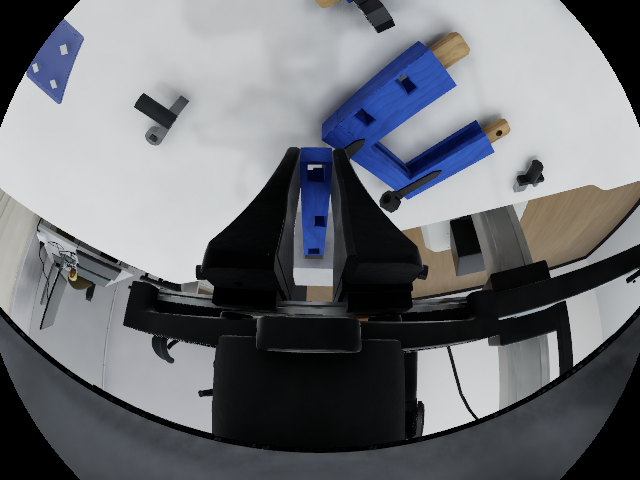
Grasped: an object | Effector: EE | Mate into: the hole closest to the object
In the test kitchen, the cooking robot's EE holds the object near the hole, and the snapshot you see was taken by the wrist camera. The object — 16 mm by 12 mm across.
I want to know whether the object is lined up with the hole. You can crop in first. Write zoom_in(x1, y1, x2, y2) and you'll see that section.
zoom_in(260, 190, 360, 290)
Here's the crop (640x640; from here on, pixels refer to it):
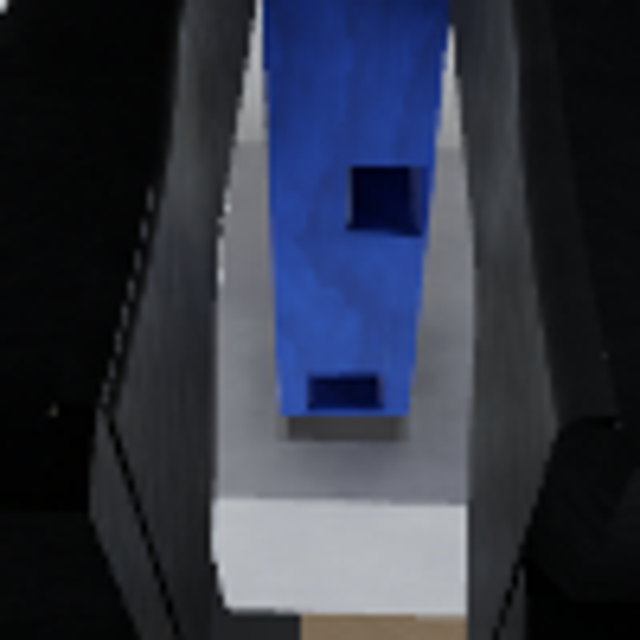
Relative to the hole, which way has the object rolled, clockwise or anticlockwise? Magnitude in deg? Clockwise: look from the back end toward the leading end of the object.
anticlockwise, 3 deg
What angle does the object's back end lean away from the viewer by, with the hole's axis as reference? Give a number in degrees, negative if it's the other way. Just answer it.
+5
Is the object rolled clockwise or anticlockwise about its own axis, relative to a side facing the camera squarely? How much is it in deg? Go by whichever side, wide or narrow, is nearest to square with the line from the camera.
anticlockwise, 2 deg
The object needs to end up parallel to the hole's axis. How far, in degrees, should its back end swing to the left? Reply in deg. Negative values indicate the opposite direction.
0
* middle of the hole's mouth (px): (342,395)
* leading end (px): (343,375)
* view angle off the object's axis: 30 deg
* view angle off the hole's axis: 25 deg
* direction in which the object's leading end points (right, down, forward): [-0.04, 0.53, 0.85]
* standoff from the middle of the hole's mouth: 0.0074 m
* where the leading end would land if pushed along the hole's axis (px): (342,399)
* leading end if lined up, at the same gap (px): (343,371)
